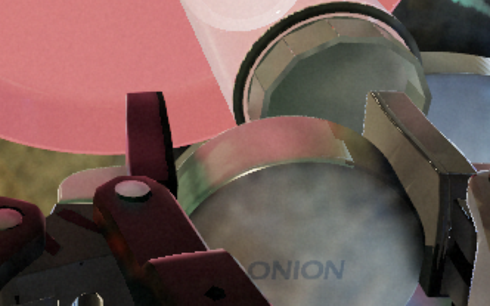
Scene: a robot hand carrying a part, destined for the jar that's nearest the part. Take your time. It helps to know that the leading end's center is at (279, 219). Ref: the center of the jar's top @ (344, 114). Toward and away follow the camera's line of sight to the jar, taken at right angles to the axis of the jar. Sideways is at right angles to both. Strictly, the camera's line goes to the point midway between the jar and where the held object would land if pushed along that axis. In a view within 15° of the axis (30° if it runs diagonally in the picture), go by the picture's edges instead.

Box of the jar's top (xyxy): [258, 35, 430, 188]
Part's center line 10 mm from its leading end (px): (291, 257)
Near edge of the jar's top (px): (308, 47)
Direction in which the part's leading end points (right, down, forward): [-0.01, -0.41, 0.91]
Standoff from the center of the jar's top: 29.2 mm
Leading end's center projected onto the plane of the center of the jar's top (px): (239, 132)
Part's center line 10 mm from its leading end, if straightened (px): (296, 256)
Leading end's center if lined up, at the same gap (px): (403, 197)

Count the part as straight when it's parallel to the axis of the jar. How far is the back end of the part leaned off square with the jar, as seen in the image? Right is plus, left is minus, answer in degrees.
-5°

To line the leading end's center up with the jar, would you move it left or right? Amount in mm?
Right, 20.9 mm
